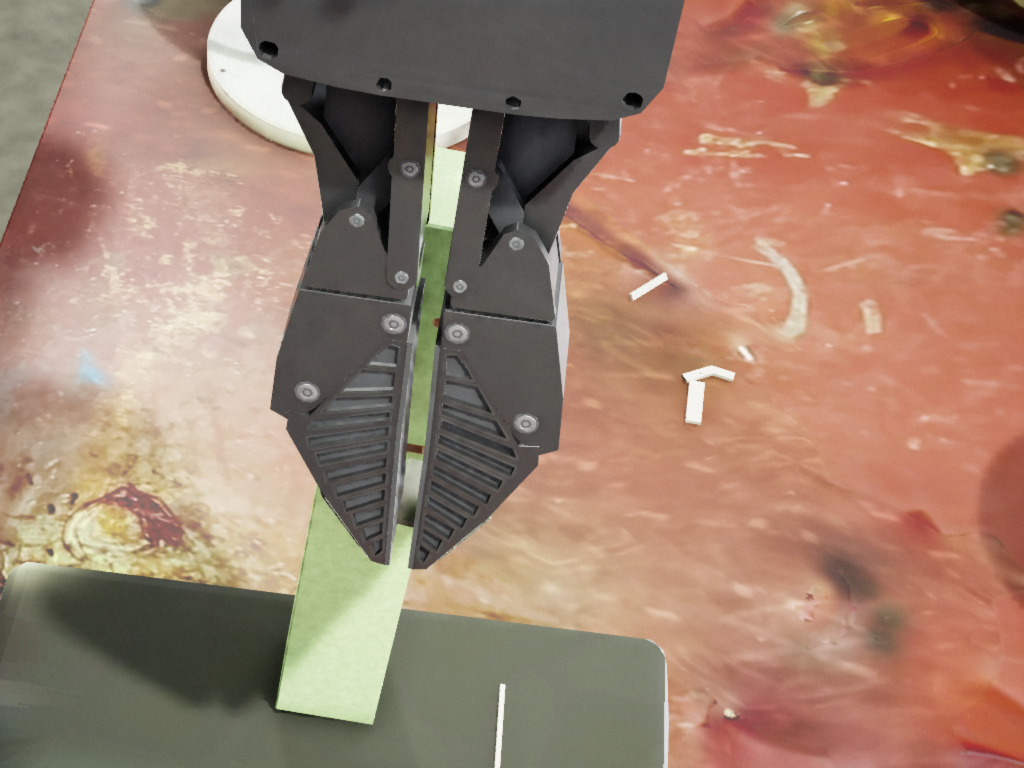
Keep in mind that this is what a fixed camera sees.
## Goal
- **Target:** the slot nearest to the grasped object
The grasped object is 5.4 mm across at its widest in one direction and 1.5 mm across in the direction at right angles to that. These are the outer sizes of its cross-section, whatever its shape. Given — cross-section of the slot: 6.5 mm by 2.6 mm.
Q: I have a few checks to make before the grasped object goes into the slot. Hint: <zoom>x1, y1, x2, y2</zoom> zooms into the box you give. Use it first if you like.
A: <zoom>340, 410, 530, 600</zoom>
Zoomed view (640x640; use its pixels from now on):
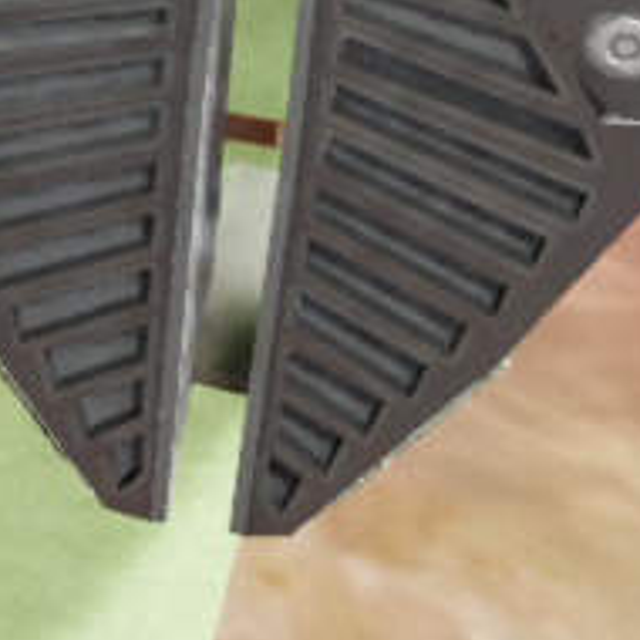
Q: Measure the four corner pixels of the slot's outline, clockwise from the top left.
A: [195, 107], [280, 123], [275, 146], [190, 131]
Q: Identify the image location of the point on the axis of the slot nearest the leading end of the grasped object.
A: [230, 166]
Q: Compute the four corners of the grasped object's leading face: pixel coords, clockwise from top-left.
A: [231, 160], [301, 176], [296, 194], [226, 177]
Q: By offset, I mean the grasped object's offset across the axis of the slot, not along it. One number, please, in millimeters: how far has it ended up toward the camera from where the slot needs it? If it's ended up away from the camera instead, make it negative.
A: -1 mm
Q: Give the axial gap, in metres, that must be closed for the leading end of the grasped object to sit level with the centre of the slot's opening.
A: 0.004 m
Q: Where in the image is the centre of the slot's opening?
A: [235, 127]
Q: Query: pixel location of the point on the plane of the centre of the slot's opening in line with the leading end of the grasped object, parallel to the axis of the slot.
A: [268, 137]
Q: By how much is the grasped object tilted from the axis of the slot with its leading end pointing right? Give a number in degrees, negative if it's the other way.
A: 2
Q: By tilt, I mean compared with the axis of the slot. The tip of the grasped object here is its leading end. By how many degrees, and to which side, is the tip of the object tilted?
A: 2° to the right
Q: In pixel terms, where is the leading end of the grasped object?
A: [263, 177]
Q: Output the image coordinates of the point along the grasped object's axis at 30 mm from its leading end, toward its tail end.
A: [228, 348]
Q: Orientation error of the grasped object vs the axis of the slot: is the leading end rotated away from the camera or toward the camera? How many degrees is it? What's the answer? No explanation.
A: Away, 22°
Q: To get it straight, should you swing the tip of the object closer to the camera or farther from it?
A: closer
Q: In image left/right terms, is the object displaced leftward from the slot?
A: No
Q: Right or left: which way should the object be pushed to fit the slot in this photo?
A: It should be pushed to the left.
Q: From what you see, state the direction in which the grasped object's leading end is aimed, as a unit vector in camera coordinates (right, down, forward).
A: [0.04, -0.37, 0.93]
